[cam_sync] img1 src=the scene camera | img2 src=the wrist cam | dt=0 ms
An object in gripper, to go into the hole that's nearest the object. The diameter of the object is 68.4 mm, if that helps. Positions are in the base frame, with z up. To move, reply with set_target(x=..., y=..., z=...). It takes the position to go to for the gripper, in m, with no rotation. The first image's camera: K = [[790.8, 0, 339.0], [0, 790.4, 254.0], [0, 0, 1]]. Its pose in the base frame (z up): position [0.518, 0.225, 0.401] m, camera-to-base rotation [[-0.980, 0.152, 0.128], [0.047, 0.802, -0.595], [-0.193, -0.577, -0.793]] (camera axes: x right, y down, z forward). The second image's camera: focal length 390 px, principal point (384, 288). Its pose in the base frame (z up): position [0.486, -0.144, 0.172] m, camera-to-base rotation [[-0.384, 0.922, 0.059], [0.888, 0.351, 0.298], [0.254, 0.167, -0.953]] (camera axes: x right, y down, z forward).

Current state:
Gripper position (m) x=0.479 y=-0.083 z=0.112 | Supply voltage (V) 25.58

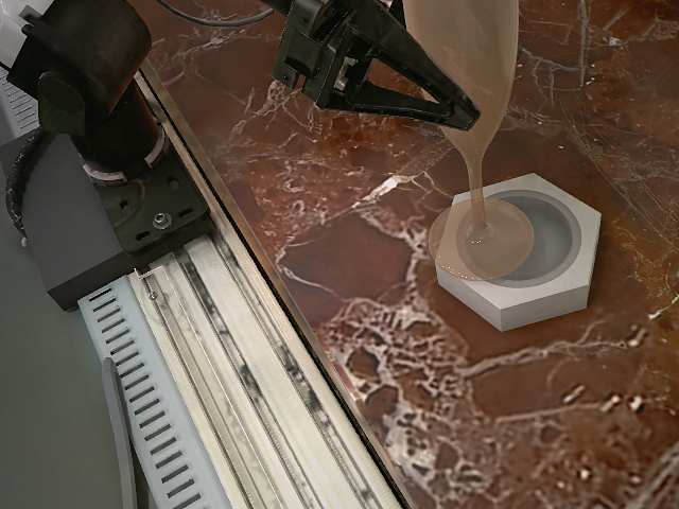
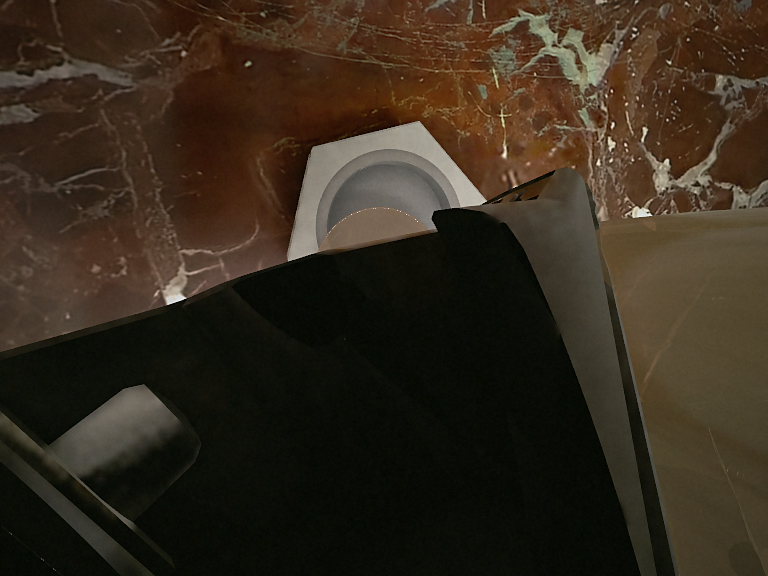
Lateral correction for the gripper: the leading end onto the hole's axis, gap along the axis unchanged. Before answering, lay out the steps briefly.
Now at x=0.479 y=-0.083 z=0.112
Move by x=-0.024 y=-0.001 z=0.000
x: 0.479 - 0.024 = 0.455
y: -0.083 - 0.001 = -0.084
z: 0.112 + 0.000 = 0.112
=> set_target(x=0.455, y=-0.084, z=0.112)
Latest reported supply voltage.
25.58 V
